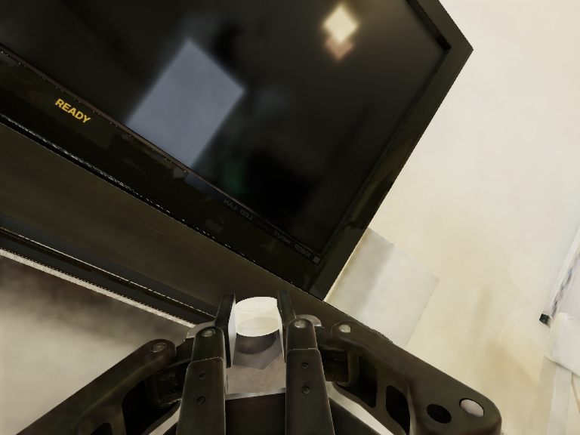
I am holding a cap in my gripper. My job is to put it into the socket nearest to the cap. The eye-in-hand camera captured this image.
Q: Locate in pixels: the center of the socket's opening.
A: [253, 334]

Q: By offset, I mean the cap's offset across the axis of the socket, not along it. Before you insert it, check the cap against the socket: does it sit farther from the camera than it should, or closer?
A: Closer

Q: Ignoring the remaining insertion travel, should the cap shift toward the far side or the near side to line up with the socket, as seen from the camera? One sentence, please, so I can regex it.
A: It should shift toward the far side.

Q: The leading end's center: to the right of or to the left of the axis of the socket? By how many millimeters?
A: 3 mm right

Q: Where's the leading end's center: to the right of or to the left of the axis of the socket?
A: Right

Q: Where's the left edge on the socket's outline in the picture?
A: [228, 337]

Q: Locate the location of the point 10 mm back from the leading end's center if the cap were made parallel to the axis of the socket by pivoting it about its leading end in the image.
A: [257, 311]

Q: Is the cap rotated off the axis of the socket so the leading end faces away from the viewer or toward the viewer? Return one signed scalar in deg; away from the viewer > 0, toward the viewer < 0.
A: -18.9

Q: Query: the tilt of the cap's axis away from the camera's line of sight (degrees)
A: 67.3

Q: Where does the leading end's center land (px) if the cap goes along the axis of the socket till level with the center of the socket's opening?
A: [259, 336]

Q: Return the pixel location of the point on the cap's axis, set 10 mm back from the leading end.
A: [257, 308]

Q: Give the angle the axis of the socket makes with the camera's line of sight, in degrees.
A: 46.9

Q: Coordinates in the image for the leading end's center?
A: [258, 325]

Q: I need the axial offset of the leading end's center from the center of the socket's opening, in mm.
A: 8
